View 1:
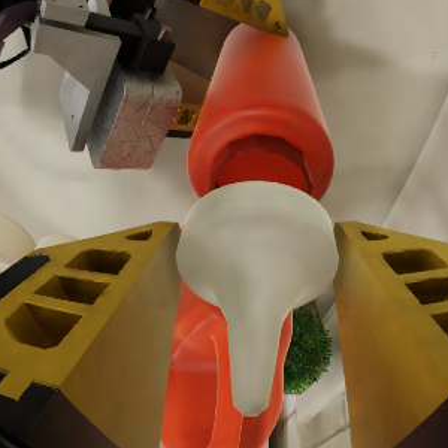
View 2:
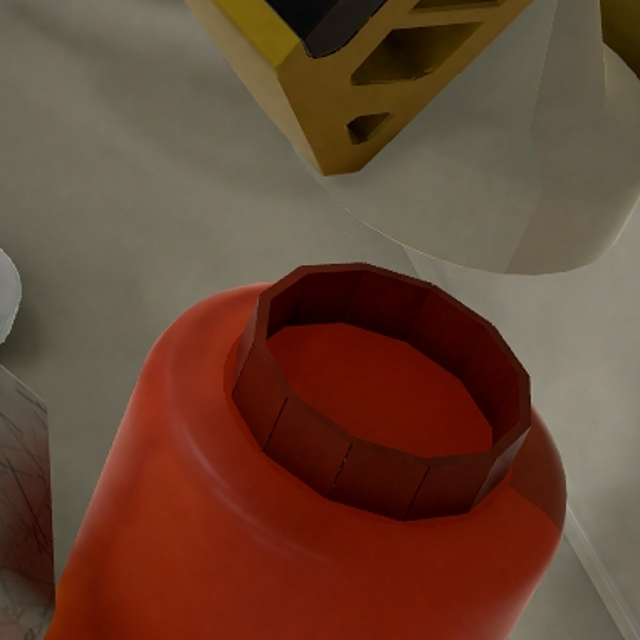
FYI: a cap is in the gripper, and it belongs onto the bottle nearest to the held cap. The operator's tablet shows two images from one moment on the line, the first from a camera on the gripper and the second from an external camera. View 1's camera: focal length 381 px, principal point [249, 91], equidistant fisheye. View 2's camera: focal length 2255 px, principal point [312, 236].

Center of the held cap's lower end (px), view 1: [257, 237]
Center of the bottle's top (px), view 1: [260, 192]
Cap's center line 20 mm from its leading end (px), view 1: [255, 296]
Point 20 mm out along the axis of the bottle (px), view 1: [260, 234]
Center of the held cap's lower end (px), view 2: [451, 160]
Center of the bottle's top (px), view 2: [395, 358]
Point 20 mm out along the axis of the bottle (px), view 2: [459, 227]
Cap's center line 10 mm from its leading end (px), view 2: [483, 88]
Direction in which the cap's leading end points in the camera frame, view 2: [-0.31, 0.76, 0.57]
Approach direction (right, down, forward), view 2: [-0.33, 0.75, 0.57]
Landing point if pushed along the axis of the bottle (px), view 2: [369, 333]
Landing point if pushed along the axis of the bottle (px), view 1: [258, 181]

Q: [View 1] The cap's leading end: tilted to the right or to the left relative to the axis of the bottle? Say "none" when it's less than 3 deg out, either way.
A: none

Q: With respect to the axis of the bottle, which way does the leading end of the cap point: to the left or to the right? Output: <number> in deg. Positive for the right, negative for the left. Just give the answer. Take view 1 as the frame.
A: 1.0

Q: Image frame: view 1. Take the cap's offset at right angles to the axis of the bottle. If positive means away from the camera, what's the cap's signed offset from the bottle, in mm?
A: -4.5 mm

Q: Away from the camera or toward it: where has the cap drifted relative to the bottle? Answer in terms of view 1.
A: Toward it

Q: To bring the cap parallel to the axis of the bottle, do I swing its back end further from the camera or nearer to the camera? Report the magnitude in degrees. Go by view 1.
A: 0.6 deg further

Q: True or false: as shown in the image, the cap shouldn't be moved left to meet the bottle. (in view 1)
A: True

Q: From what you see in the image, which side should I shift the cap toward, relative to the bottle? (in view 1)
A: The right
